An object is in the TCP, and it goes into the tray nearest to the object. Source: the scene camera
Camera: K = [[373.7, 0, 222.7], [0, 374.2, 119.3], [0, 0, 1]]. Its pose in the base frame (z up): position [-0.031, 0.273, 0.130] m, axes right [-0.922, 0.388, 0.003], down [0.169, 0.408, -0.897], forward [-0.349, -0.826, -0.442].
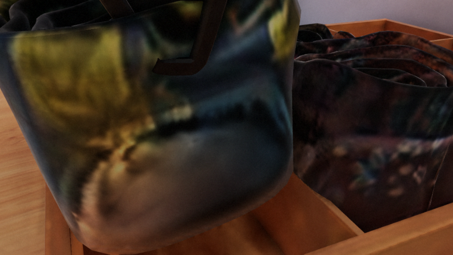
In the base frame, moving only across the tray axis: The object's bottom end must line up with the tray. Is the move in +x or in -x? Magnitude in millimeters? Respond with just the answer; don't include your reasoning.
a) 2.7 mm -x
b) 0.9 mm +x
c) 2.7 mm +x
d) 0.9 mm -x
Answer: a
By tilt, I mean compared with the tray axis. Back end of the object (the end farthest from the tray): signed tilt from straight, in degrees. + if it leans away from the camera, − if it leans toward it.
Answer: -7°
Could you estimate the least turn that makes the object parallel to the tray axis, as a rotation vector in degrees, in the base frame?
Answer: [4, -9, 0]
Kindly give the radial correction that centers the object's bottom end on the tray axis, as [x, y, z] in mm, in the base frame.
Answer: [-2.7, 12.0, 0.0]
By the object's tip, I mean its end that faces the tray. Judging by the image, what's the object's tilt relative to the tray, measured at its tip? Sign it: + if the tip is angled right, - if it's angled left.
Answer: 8°
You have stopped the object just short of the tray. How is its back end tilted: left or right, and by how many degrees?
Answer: Left, 8°
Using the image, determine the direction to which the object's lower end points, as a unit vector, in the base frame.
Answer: [-0.16, -0.07, -0.98]
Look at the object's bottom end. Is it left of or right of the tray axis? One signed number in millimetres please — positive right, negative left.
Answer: -5.8
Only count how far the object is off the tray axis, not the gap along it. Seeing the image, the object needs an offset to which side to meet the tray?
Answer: The right
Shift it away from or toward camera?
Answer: Toward
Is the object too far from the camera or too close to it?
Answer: Too far from the camera, by 10.8 mm.
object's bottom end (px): [172, 153]
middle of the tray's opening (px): [190, 192]
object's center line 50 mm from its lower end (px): [139, 21]
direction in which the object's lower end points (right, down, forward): [0.12, 0.83, 0.55]
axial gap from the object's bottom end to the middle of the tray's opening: 10.3 mm
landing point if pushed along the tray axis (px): [173, 176]
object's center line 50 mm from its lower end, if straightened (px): [163, 14]
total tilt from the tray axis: 10 degrees
